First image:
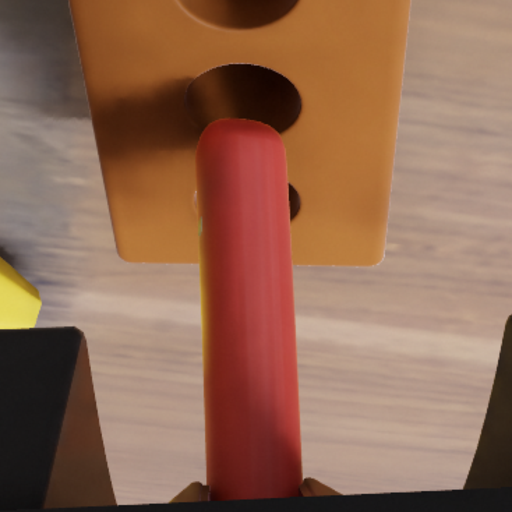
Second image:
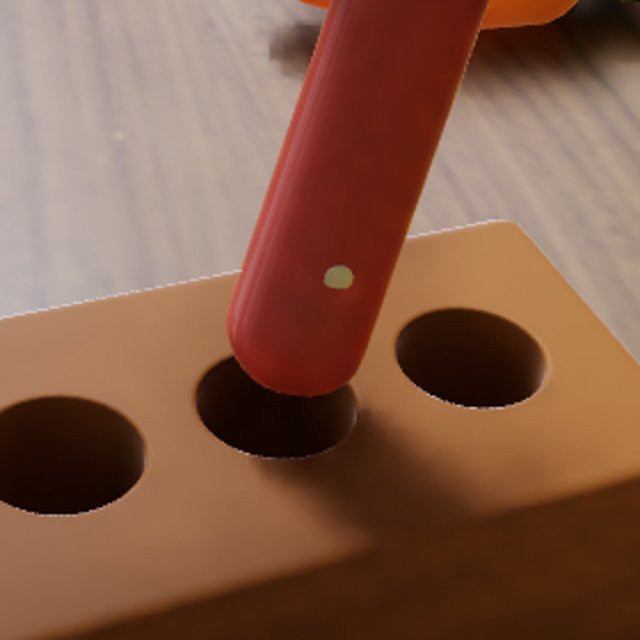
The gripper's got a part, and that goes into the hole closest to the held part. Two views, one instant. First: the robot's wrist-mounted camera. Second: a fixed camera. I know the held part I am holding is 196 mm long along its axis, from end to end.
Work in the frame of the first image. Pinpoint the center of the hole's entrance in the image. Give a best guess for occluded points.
(242, 104)
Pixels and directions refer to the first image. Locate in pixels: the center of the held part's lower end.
(239, 125)
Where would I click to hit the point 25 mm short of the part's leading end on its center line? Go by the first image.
(233, 270)
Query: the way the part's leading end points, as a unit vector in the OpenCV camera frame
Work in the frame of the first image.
[0.03, -0.84, 0.54]
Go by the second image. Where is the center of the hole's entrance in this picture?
(277, 402)
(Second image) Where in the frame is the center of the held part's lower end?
(281, 375)
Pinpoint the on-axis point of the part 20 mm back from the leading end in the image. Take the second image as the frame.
(333, 238)
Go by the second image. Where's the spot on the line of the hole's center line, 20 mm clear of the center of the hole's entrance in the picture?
(288, 272)
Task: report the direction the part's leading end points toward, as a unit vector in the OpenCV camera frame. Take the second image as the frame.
[-0.35, 0.72, 0.60]
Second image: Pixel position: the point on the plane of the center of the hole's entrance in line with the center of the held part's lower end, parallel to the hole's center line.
(279, 404)
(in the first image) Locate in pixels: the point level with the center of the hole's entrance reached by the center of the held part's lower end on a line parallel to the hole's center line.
(240, 104)
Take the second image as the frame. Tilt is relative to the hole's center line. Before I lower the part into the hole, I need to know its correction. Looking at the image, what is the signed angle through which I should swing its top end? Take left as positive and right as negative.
13°
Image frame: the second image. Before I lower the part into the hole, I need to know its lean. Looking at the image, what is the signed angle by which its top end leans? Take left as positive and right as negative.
-13°
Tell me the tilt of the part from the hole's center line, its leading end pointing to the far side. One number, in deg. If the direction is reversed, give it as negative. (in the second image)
-7
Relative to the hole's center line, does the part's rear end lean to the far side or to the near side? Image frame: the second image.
Far side
